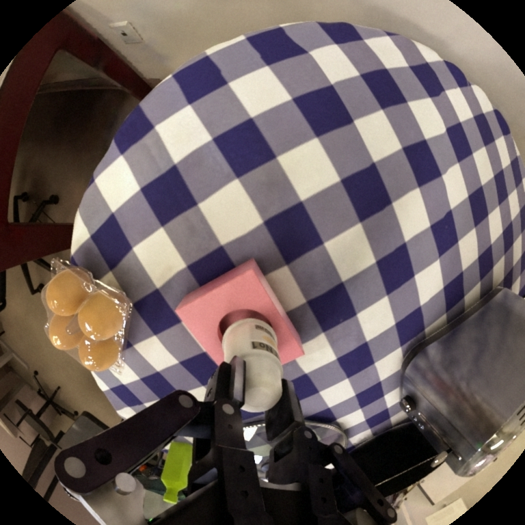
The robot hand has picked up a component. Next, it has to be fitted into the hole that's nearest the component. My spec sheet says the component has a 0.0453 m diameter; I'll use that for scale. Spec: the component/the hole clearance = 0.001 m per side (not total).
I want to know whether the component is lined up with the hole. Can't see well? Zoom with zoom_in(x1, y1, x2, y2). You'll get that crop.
zoom_in(140, 260, 330, 450)
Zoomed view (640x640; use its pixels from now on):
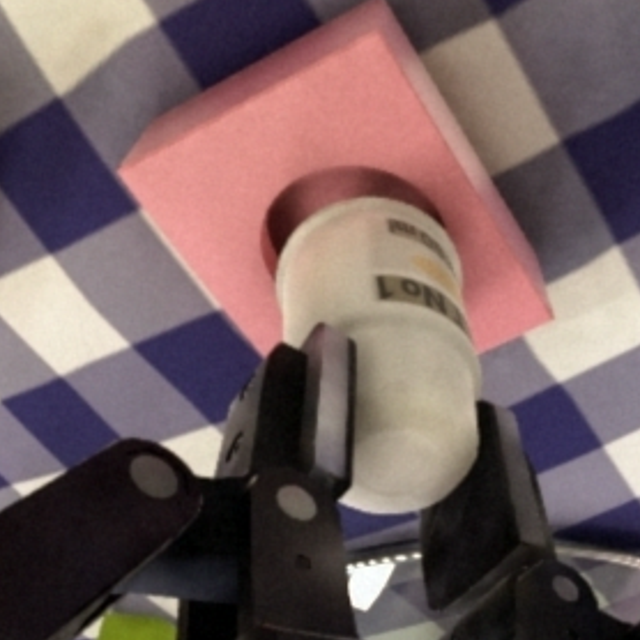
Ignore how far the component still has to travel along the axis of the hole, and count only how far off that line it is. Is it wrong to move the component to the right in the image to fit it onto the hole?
Yes
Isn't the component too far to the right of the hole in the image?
Yes
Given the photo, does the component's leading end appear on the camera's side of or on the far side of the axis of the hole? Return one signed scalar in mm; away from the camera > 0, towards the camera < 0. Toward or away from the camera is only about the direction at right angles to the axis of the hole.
+5.6
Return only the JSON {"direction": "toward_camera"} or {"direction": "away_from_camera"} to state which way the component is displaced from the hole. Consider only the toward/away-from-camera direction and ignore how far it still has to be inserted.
{"direction": "away_from_camera"}
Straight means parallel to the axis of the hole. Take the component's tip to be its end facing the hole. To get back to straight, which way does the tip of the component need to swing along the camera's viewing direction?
Toward the camera
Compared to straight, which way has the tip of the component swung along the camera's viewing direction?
Away from the camera
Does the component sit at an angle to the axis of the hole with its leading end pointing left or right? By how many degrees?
Left, 4.2°
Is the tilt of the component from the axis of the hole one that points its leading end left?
Yes
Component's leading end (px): x=369, y=281
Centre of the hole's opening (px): x=353, y=248
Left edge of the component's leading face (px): x=276, y=276
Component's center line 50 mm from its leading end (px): x=384, y=394
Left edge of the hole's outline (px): x=259, y=240
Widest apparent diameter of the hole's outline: 188 px
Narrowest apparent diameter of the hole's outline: 154 px
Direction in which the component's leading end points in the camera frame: [-0.11, -0.09, 0.99]
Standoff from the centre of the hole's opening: 6.1 mm
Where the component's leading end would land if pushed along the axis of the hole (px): x=369, y=267
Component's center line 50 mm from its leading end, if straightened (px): x=362, y=428
